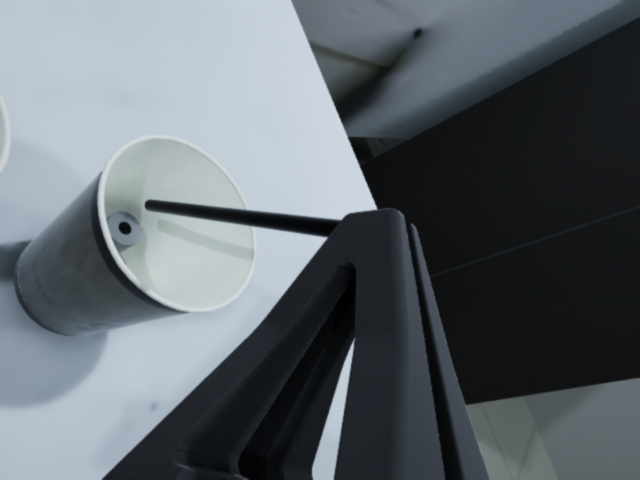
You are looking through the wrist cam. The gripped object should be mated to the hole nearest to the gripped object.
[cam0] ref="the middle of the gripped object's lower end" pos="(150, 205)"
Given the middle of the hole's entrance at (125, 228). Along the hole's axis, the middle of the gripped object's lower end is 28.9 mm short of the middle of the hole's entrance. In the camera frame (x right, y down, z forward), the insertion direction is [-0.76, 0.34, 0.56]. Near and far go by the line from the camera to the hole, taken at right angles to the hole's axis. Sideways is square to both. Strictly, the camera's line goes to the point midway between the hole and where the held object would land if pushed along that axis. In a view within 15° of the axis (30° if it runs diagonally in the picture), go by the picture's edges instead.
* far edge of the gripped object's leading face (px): (155, 202)
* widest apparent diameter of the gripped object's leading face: 12 px
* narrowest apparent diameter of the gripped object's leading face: 11 px
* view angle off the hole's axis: 37.3 degrees
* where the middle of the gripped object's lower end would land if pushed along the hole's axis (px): (113, 230)
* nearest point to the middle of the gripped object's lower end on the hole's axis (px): (162, 203)
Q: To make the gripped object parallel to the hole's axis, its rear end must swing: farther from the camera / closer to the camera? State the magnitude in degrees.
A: farther, 22.4 degrees
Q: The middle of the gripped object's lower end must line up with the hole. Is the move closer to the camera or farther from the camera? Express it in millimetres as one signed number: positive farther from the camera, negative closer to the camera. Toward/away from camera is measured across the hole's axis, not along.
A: +5.6
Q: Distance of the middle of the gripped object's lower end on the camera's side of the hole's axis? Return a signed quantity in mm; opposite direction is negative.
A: +5.6
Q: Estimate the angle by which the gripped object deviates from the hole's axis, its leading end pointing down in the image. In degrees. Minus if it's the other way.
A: -16.7
